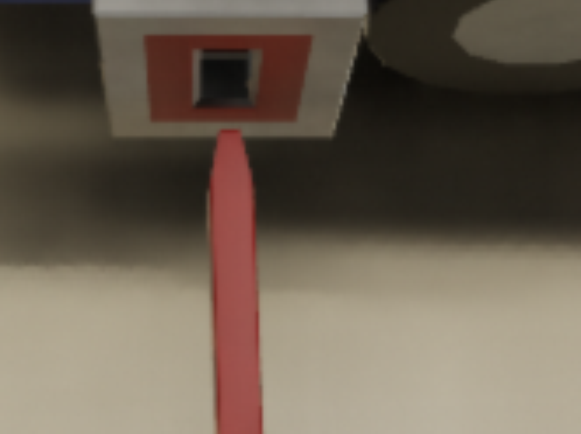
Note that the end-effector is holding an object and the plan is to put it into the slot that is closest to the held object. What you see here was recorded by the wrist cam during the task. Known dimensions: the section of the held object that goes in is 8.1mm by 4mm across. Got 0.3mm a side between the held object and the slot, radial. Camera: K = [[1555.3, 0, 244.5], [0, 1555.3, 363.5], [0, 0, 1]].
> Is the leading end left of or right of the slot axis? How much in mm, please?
0.2 mm right

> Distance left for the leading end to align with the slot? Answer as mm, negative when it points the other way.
0.2

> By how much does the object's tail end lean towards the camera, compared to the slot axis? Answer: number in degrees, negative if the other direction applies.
-11

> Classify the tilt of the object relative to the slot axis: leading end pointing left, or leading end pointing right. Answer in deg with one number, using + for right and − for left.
-1

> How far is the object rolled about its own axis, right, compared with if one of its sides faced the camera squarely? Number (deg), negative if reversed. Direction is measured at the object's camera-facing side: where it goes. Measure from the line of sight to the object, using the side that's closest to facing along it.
3

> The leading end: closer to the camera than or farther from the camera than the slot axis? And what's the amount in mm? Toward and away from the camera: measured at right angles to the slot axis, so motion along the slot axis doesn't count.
5.4 mm farther

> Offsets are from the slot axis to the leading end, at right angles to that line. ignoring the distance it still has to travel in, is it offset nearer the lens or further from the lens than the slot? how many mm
further from the lens, 5.4 mm

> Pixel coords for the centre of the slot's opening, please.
[225, 79]

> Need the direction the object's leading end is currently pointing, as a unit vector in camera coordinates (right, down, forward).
[-0.03, -1.00, -0.02]

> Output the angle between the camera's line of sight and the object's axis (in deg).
83

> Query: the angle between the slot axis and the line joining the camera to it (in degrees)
70

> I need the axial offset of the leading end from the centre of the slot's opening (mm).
3.1

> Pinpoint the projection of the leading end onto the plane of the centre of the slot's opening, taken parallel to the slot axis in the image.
[228, 100]

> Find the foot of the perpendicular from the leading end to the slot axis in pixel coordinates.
[225, 113]
